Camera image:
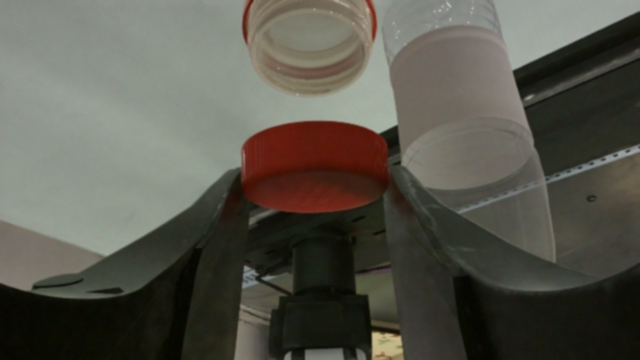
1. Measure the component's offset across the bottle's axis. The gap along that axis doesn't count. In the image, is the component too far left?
No
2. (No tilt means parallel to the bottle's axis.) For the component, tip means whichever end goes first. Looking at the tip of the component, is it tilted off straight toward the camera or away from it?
Toward
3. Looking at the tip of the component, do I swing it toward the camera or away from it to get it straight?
Away
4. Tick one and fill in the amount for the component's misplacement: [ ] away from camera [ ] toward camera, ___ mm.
Away from camera, 10.1 mm
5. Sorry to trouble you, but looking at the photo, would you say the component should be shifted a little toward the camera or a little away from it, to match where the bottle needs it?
toward
